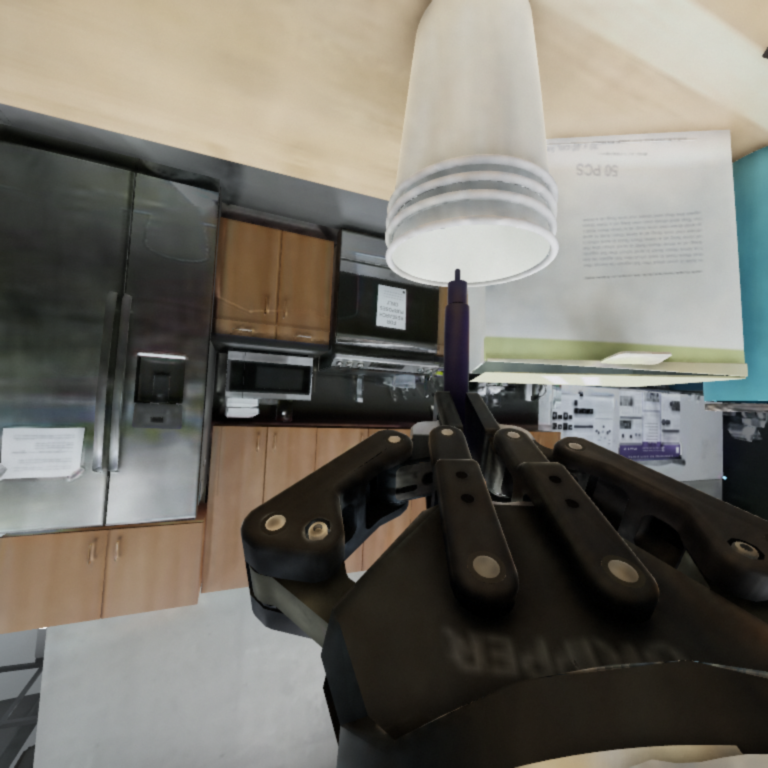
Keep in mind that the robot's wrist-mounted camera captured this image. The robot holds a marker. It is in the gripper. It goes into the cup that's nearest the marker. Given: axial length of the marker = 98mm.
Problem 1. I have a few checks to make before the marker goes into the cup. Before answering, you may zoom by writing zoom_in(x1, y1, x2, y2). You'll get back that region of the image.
zoom_in(300, 90, 660, 450)
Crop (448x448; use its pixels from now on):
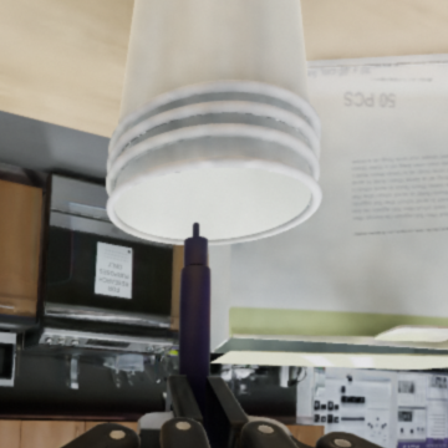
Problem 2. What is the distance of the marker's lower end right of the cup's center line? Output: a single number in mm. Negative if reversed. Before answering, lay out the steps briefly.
Leading end at [196, 222], cup at [208, 213]
Gap along the axis ≈ 3.3 mm
Pushed straight in, it lands at [196, 214]
Its miss has a component of 11.8 px left
Scale that way ≈ 2.64 px/mm
Offset = 11.8 / 2.64 = 4.5 mm
Answer: -4.5
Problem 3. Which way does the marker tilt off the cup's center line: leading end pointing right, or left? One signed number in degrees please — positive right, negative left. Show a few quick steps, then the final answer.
Leading end at [196, 222]
50 mm back along its center line: [194, 349]
If it were straight, that would be at [193, 350]
The difference has a component of 1.2 px right
At about 2.69 px/mm, that's 1.2 / 2.69 = 0.4 mm
Its rear end leans asin(0.4 / 50) = 0° that way
Answer: 0
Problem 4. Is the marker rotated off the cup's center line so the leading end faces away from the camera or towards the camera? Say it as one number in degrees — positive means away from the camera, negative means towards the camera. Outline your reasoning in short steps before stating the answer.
If it were straight, the marker would be seen about 69° from end-on
It's seen about 66° from end-on
Its rear end leans 69 - 66 = 3° towards the camera, so its leading end points away from the camera
Answer: 3
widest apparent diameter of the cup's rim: 199 px
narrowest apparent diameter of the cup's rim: 77 px
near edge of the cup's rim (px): [210, 166]
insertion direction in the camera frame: [0.03, -1.00, 0.05]
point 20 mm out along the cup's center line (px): [207, 264]
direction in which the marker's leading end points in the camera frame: [0.03, -0.99, 0.10]
